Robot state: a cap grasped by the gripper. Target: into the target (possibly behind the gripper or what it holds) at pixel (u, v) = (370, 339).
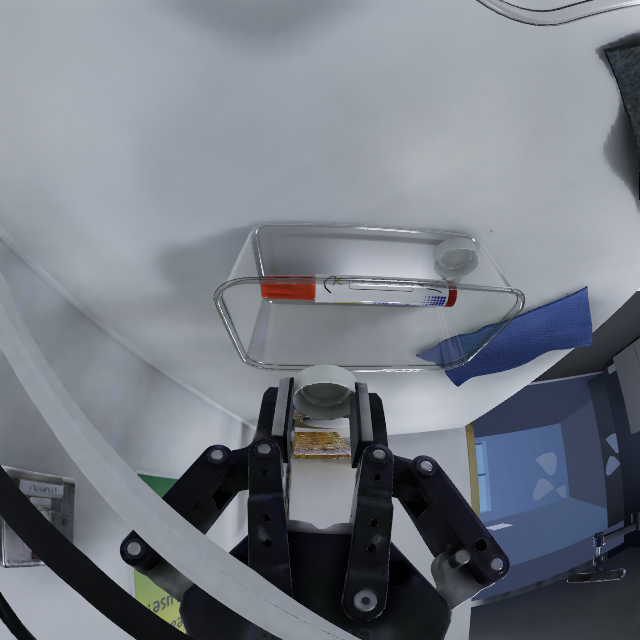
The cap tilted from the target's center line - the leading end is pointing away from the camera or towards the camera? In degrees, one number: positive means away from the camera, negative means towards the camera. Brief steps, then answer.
If it were straight, the cap would be seen about 72° from end-on
It's seen about 52° from end-on
Its rear end leans 72 - 52 = 20° towards the camera, so its leading end points away from the camera
=> 20
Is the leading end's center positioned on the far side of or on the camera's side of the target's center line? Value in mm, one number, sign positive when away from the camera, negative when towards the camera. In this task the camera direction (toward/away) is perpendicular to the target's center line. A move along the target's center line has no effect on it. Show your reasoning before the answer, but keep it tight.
Leading end at [325, 385], target at [370, 339]
Gap along the axis ≈ 31.7 mm
Pushed straight in, it lands at [325, 329]
Its miss has a component of 12.8 px towards the camera
Scale that way ≈ 0.79 px/mm
Offset = 12.8 / 0.79 = 16.2 mm
=> -16.2
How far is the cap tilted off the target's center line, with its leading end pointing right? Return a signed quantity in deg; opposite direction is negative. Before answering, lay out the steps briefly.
Leading end at [325, 385]
10 mm back along its center line: [325, 401]
If it were straight, that would be at [325, 404]
The difference has a component of 0.2 px right
At about 2.05 px/mm, that's 0.2 / 2.05 = 0.1 mm
Its rear end leans asin(0.1 / 10) = 1° that way, so its leading end points left
=> -1
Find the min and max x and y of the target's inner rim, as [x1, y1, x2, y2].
[209, 284, 534, 369]
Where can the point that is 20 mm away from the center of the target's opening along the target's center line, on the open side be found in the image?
[373, 372]
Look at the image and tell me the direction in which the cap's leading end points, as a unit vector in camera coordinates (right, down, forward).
[0.02, -0.65, 0.76]
